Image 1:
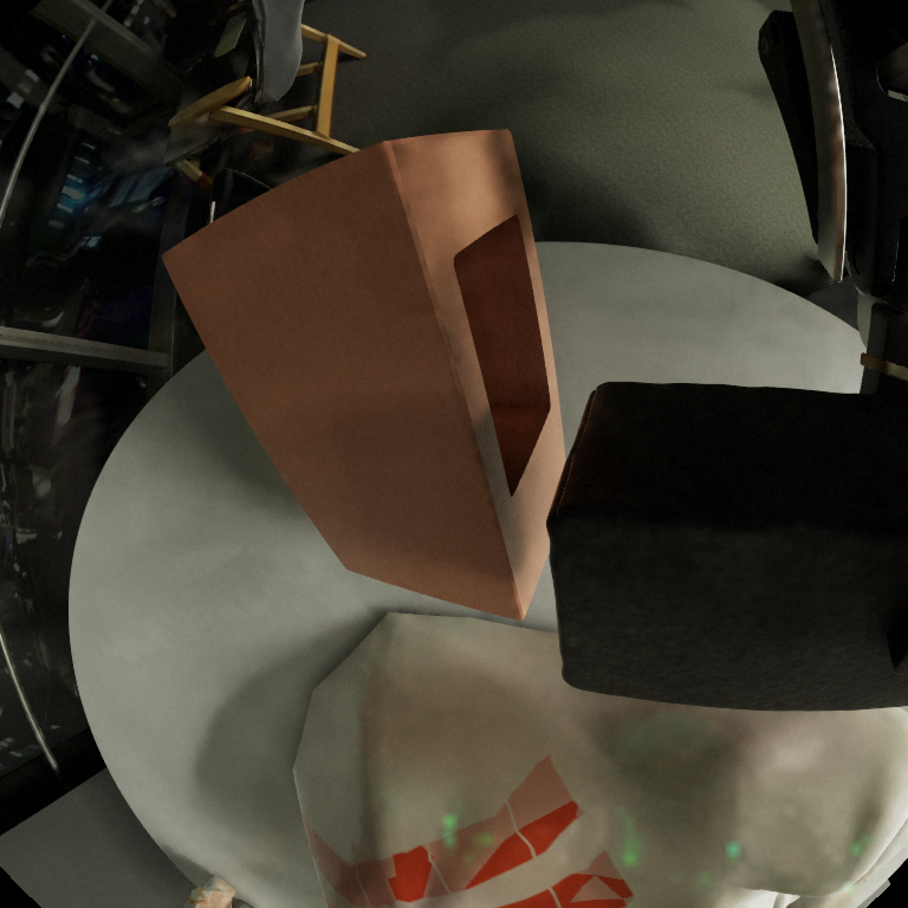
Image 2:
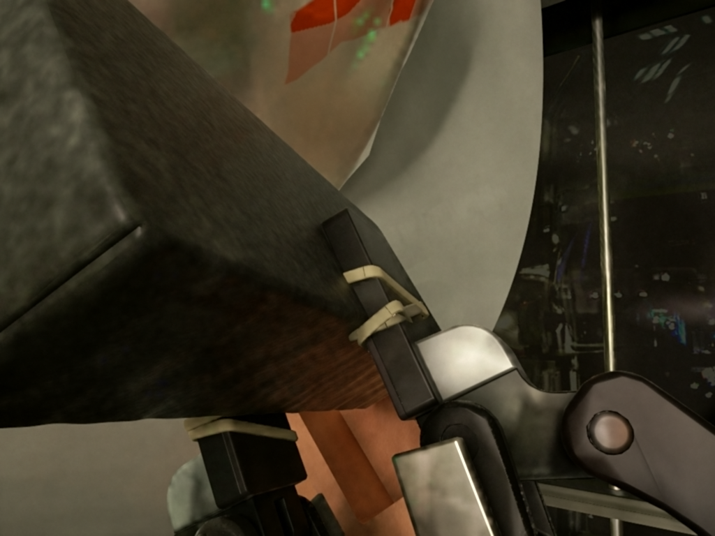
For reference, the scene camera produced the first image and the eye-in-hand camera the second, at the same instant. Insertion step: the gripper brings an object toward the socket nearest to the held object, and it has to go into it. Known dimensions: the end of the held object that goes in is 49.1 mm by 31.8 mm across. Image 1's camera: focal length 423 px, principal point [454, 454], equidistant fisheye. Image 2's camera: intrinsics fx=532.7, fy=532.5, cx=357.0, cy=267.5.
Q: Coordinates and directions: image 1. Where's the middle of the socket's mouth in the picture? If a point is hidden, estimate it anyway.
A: [516, 353]

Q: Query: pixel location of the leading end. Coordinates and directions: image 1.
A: [576, 548]

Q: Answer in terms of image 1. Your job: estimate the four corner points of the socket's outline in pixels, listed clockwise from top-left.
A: [451, 256], [517, 212], [551, 407], [511, 500]

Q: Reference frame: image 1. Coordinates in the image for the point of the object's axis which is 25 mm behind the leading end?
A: [720, 562]

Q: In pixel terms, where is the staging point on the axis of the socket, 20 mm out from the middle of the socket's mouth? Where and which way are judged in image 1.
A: [618, 355]

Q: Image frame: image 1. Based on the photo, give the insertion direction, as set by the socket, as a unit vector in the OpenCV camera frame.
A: [-0.88, -0.10, 0.47]

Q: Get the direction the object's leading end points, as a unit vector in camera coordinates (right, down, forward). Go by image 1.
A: [-0.88, -0.05, 0.47]

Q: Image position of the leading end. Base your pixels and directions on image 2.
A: [373, 314]

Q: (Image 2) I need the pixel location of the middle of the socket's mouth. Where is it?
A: [360, 426]

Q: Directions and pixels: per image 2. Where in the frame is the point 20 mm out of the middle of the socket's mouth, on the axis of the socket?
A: [336, 426]

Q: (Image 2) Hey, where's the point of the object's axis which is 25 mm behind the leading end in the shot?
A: [342, 301]

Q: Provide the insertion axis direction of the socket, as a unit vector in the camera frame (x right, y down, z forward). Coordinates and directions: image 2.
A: [0.35, 0.27, 0.90]

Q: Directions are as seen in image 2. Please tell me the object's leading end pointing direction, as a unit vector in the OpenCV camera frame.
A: [0.36, 0.22, 0.91]

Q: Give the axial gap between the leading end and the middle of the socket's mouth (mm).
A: 17

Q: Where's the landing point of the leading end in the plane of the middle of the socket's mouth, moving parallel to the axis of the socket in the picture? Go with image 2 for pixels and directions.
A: [389, 323]

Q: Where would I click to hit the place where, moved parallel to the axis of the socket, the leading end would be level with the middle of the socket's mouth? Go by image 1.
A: [488, 532]

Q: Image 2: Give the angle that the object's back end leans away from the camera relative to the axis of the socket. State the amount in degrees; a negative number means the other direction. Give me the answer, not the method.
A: -0.4

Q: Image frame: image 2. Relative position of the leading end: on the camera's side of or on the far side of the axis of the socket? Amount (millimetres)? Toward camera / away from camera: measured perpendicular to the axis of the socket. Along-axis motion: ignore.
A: 1 mm to the camera's side

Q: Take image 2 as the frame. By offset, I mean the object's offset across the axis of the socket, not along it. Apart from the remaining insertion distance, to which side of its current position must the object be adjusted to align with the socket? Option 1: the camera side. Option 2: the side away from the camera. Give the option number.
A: 2

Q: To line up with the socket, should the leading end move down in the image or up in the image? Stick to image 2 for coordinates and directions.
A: Down

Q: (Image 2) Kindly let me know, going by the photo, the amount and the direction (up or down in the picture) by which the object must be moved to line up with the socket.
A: Down, 35 mm

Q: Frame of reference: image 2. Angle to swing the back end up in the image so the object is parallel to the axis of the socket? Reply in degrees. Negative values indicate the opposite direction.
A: 2.6

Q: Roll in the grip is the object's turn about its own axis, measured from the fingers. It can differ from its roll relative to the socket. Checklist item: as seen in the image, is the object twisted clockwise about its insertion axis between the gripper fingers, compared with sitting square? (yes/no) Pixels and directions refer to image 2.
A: No

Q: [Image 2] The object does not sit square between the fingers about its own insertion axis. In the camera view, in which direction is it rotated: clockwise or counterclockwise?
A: Counterclockwise

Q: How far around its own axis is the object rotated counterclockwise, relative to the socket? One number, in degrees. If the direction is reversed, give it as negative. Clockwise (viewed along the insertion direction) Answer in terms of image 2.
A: -5.6

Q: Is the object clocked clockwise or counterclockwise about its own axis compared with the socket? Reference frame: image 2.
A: Clockwise

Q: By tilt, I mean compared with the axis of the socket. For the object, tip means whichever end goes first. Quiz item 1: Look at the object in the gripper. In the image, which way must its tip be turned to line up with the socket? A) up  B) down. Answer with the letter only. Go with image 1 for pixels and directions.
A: A

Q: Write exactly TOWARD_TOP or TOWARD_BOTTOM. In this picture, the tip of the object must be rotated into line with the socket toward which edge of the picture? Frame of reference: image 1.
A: TOWARD_TOP

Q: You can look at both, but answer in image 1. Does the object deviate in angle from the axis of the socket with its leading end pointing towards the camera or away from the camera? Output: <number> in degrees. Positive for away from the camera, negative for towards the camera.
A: 0.1
